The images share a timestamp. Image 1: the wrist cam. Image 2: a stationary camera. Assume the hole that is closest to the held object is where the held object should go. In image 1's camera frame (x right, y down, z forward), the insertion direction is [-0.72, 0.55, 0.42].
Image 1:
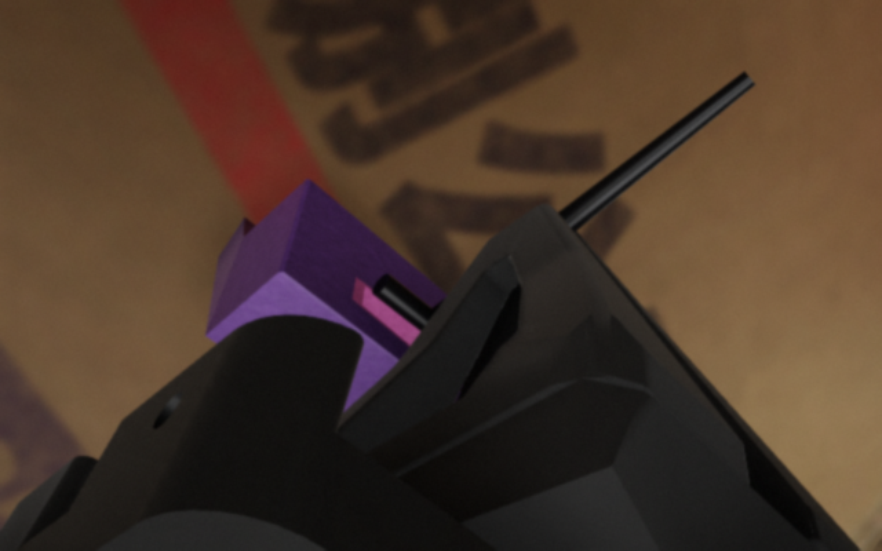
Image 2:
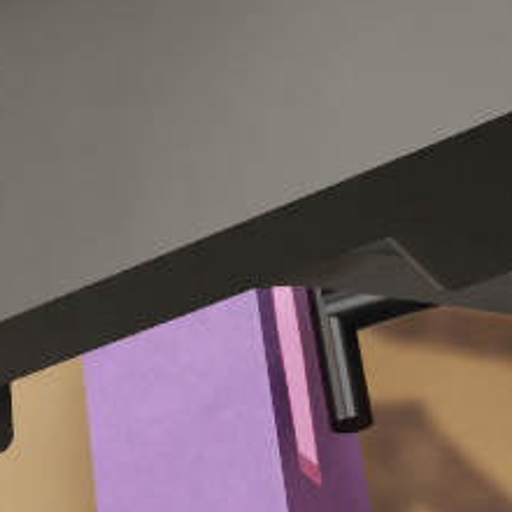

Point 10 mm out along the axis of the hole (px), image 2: (376, 314)
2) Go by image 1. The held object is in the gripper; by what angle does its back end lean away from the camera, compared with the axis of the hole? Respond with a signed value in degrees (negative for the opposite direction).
+1
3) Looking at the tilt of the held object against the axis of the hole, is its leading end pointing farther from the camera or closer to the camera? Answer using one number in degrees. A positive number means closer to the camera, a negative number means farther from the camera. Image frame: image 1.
+1
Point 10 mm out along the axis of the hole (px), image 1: (455, 311)
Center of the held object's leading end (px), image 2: (309, 316)
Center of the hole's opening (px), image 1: (418, 338)
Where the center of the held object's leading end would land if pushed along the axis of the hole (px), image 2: (283, 324)
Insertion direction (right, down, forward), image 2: [-0.84, 0.25, 0.48]
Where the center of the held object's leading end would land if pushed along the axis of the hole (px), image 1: (414, 341)
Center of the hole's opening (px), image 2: (290, 339)
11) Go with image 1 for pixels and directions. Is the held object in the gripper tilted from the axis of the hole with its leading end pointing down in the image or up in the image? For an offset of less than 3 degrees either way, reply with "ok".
ok
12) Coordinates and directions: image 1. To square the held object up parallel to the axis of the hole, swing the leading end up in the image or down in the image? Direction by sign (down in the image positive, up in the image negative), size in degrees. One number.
-2
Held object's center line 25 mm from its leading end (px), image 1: (523, 256)
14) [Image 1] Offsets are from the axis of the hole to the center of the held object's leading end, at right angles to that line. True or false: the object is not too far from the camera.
True
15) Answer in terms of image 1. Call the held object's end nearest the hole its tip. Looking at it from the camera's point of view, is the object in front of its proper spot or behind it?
front
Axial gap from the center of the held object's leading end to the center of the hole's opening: 0.3 cm
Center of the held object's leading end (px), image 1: (425, 333)
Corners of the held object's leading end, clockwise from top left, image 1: (372, 284), (475, 364), (476, 379), (371, 298)
